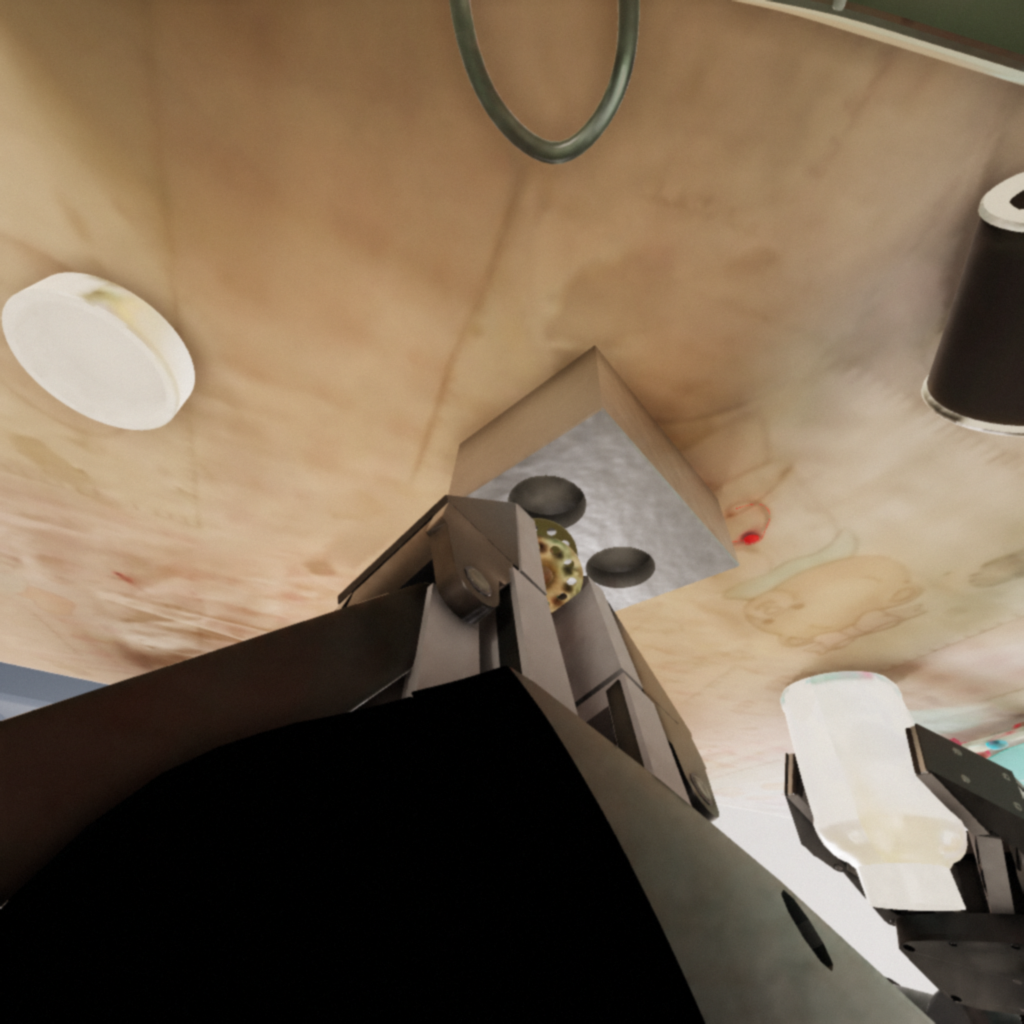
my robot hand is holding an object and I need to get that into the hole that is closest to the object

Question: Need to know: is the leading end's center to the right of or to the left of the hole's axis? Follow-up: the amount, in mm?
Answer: 2.0 mm left
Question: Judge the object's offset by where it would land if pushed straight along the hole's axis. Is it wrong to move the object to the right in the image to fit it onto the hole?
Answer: No
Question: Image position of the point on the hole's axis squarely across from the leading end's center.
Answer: (545, 555)
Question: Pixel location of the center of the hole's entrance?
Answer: (546, 504)
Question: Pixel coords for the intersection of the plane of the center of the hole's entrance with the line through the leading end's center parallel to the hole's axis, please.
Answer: (539, 504)
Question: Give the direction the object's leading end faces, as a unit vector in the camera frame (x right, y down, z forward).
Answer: [0.05, -0.36, 0.93]
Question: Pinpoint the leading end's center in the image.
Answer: (537, 555)
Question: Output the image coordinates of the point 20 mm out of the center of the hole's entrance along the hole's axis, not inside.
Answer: (545, 561)
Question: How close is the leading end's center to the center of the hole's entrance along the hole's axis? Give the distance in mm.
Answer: 18.1 mm
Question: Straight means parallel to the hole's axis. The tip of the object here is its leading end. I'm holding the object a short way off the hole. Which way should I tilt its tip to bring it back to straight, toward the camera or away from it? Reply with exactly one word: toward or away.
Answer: toward
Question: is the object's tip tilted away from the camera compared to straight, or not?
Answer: yes
